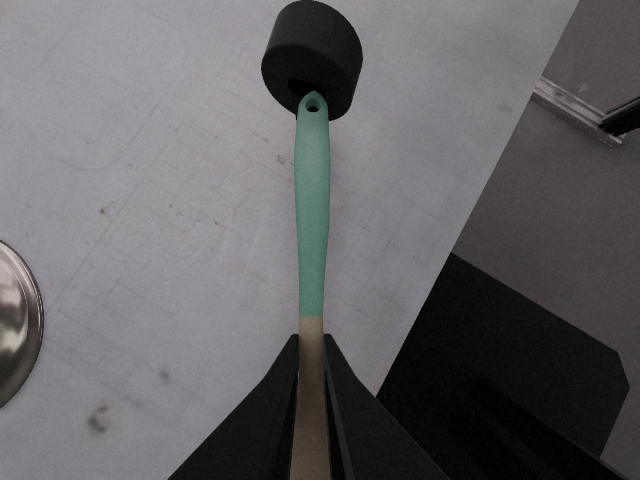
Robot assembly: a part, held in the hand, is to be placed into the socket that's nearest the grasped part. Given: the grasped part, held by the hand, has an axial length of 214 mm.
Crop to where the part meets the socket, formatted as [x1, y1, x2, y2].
[190, 40, 360, 210]
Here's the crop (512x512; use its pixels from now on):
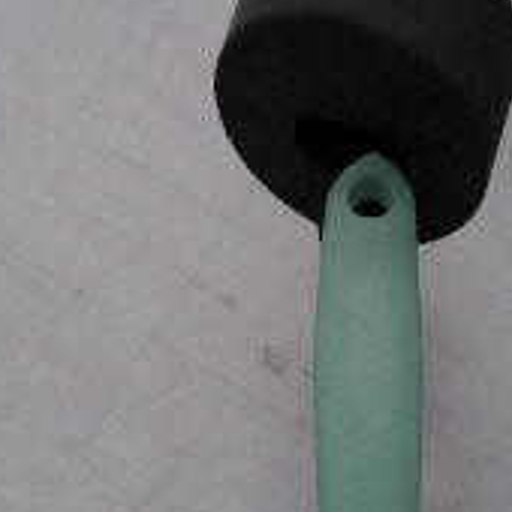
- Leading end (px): (372,164)
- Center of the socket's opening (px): (351,153)
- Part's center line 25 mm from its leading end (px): (372,308)
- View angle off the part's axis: 51.8 degrees
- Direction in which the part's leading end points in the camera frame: [0.00, -1.00, 0.08]
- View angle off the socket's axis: 53.3 degrees
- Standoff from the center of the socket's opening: 0.14 cm
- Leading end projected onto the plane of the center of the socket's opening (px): (375,156)
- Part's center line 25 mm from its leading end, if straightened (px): (331,302)
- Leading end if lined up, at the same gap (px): (349,160)

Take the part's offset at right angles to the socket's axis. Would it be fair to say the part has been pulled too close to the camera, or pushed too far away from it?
pulled

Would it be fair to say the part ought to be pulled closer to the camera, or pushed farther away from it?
pushed
